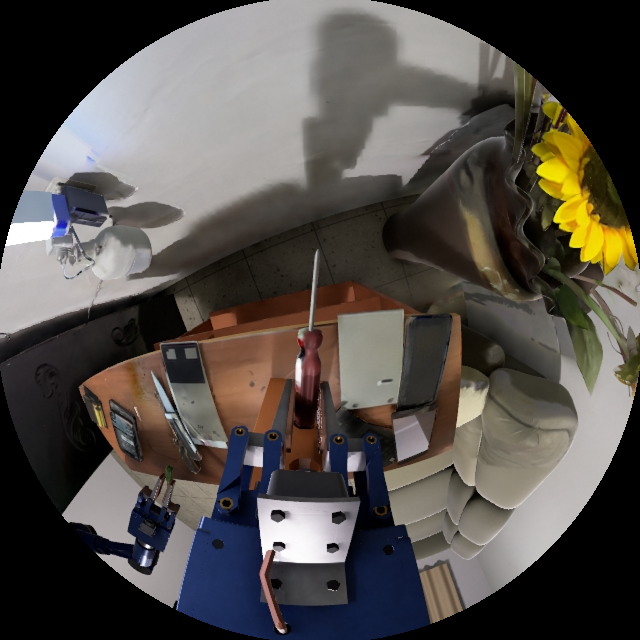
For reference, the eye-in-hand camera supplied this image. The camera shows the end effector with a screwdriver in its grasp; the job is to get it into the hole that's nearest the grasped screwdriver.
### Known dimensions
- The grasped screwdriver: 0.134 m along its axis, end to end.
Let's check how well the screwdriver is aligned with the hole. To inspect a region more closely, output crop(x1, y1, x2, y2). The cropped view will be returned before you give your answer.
crop(250, 320, 380, 450)
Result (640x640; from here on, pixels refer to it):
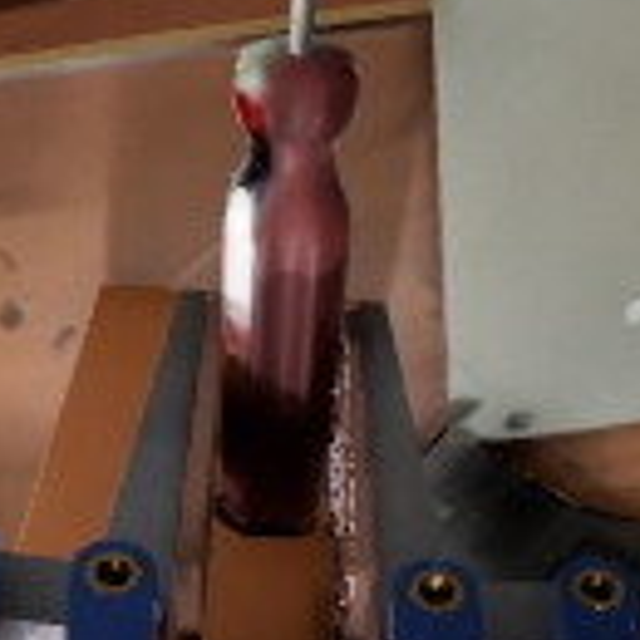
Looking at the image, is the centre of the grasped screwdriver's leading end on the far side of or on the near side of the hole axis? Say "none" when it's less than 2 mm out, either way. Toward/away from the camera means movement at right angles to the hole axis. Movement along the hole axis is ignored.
Near side
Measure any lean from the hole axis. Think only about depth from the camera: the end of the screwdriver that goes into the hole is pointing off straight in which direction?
Away from the camera
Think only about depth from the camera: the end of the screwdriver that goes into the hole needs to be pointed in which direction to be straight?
Toward the camera
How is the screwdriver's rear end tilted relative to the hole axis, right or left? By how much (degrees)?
Right, 1°
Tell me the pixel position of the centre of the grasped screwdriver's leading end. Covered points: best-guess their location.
(272, 492)
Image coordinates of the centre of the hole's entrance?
(274, 496)
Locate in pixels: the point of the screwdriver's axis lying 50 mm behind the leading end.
(288, 255)
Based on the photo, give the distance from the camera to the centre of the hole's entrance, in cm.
20.0 cm
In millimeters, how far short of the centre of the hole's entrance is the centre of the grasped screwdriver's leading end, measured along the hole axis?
5 mm
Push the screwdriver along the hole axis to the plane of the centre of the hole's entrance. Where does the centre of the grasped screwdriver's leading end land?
(271, 511)
